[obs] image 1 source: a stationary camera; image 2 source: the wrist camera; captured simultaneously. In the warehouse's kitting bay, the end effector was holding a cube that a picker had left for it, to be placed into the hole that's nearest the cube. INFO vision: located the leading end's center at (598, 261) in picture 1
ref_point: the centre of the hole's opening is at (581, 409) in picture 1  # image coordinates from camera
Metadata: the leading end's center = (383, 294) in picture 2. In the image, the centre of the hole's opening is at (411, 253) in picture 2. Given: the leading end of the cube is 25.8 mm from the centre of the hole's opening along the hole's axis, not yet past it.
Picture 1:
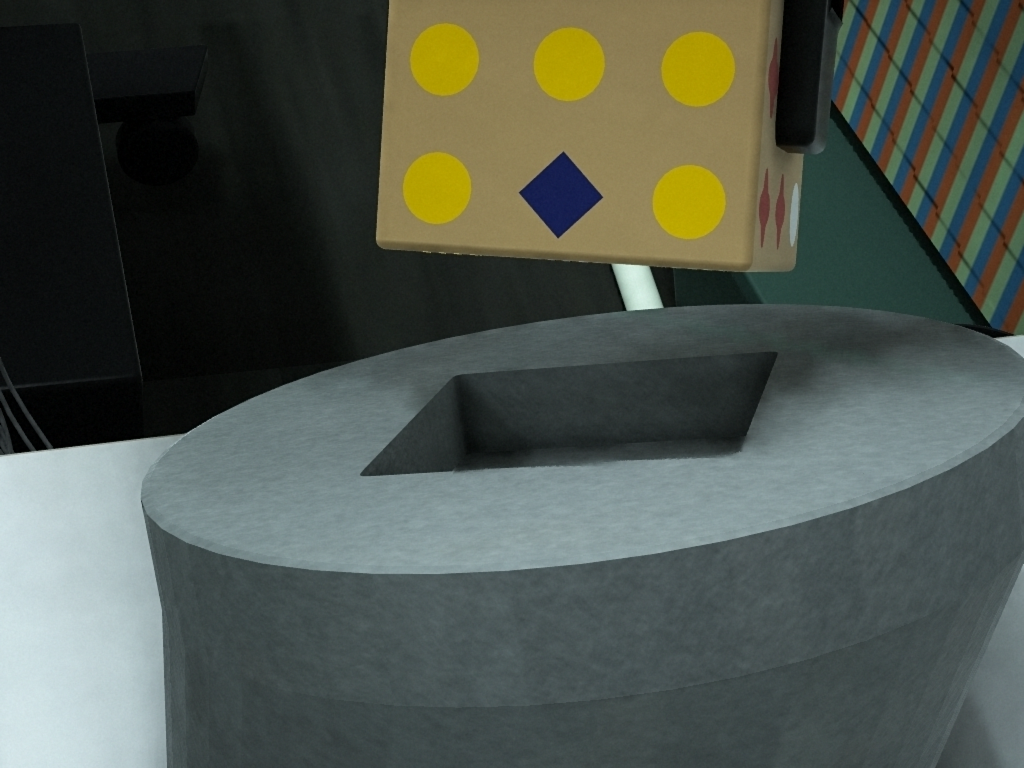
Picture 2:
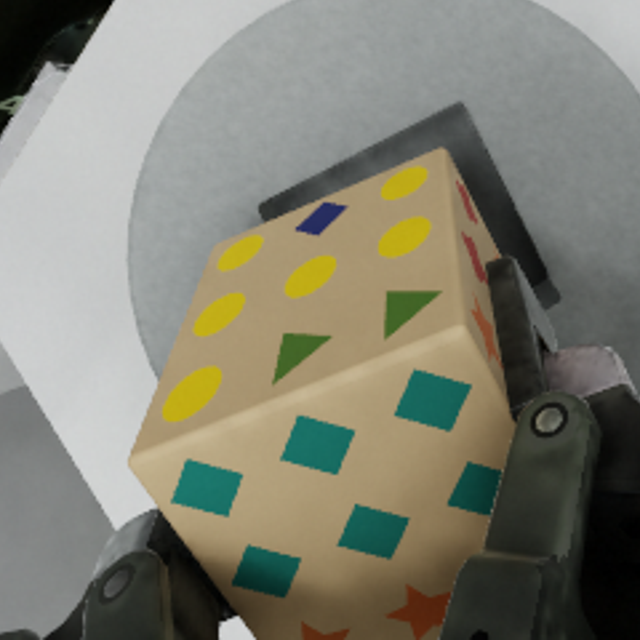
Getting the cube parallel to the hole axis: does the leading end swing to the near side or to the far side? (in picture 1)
far side
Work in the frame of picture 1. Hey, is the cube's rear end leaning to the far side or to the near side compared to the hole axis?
far side
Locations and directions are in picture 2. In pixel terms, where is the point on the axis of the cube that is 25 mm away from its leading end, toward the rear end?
(379, 375)
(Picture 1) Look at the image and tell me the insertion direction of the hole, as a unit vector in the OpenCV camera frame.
[0.13, 0.96, 0.25]
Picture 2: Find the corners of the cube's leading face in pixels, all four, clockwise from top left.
(211, 243), (444, 143), (546, 342), (328, 428)
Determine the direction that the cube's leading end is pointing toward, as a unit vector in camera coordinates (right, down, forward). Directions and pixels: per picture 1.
[-0.06, 1.00, 0.08]
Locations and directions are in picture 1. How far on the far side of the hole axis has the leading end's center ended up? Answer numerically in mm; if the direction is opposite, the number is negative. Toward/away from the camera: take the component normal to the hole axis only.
-4.9
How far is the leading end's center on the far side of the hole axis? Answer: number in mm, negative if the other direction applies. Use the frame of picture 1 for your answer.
-4.9
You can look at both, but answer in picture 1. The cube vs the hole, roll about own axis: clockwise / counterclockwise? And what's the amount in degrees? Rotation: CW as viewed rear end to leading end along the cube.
clockwise, 1 deg
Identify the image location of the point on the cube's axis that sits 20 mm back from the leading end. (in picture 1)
(606, 138)
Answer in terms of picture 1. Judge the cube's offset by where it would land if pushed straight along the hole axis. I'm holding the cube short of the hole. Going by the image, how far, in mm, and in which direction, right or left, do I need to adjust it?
5.9 mm, left
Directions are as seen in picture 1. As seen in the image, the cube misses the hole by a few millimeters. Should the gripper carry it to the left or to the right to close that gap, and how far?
To the left, 5.9 mm
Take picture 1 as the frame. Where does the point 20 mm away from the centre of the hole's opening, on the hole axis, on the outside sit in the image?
(566, 294)
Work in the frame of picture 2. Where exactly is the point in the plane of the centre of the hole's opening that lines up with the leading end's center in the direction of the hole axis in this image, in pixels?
(382, 254)
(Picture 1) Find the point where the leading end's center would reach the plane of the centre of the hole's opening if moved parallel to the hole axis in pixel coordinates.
(617, 413)
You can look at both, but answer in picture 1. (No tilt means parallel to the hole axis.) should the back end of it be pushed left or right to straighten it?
left
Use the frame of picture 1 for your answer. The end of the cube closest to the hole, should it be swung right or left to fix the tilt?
It should be swung right.
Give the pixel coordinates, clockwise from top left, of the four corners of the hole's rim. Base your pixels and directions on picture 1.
(454, 374), (779, 350), (739, 453), (356, 477)
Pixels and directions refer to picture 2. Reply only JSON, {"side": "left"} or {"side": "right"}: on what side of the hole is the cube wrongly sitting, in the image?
{"side": "left"}
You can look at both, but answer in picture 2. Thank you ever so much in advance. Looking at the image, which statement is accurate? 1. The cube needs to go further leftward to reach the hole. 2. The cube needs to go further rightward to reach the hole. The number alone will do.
2
